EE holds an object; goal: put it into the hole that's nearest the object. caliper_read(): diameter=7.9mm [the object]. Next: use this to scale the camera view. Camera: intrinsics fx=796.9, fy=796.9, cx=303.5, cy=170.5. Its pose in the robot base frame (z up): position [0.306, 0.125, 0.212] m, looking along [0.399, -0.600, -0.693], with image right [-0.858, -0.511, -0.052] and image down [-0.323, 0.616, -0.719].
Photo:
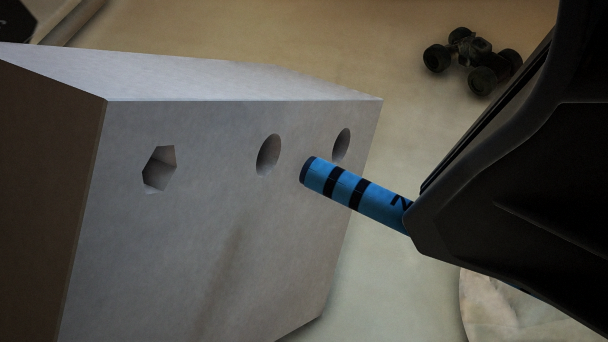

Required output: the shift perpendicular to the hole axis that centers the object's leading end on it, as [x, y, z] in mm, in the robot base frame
[0.0, -0.1, -0.2]

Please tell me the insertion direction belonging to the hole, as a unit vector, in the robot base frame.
[1.00, 0.00, 0.00]

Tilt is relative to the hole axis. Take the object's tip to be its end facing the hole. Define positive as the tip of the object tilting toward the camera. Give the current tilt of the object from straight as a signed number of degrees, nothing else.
7

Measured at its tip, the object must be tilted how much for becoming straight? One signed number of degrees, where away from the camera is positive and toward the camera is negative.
+7°

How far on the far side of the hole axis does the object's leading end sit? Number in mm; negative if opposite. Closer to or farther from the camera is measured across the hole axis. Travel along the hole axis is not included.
0

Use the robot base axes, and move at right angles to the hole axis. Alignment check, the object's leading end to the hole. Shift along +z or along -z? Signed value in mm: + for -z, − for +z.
0

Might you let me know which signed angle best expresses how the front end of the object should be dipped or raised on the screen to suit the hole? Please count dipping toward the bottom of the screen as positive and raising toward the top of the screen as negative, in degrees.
+5°

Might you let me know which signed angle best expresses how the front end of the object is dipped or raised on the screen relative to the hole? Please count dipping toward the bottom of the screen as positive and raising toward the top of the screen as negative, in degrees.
-5°
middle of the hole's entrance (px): (268, 155)
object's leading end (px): (305, 169)
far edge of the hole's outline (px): (278, 159)
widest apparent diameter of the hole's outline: 46 px
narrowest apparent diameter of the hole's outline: 20 px
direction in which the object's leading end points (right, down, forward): [-0.86, -0.41, 0.29]
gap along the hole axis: 11 mm
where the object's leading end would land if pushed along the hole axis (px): (268, 155)
